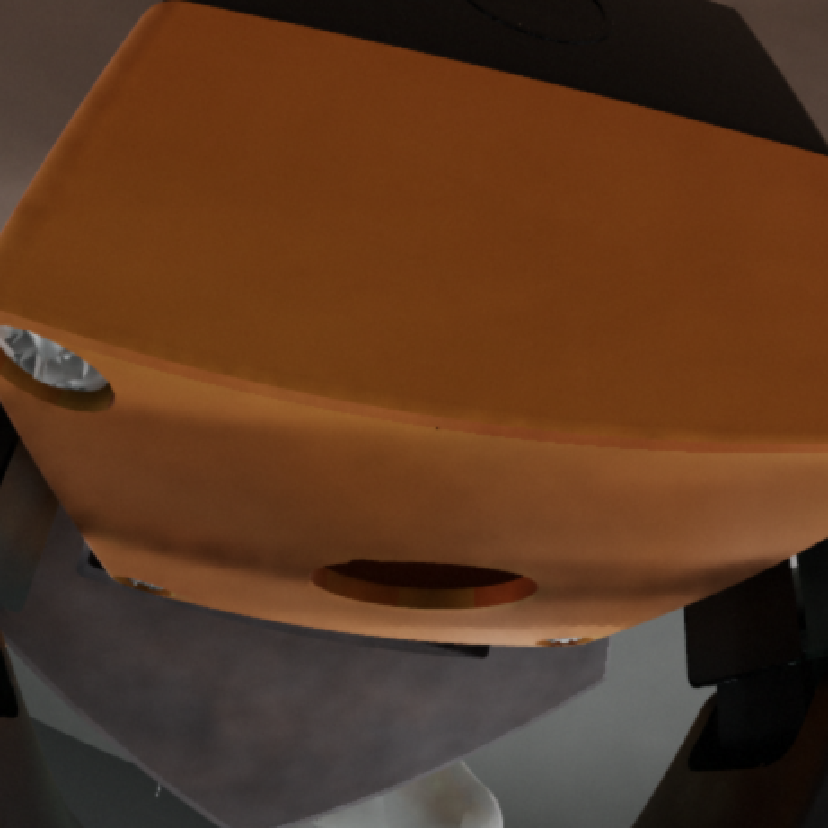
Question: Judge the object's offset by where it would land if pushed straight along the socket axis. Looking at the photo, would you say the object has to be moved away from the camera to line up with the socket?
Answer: No
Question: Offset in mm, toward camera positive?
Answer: -2 mm
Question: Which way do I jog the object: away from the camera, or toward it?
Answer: toward
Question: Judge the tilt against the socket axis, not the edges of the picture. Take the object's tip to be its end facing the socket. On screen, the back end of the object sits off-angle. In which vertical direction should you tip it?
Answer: Down
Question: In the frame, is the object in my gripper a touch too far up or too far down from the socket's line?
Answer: down
